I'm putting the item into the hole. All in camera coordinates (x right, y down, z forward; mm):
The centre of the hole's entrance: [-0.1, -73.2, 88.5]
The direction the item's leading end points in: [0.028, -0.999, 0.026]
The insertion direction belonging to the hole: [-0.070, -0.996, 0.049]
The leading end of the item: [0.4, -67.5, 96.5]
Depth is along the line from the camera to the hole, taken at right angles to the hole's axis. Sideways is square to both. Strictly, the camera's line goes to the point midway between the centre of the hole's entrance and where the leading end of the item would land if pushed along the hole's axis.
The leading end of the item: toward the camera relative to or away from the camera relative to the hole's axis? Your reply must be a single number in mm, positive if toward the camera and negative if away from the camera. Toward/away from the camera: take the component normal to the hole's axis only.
-8.2

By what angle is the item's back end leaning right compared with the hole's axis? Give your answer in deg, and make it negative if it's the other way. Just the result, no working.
-5.7

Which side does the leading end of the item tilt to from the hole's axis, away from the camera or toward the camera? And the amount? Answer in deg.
toward, 1.0 degrees
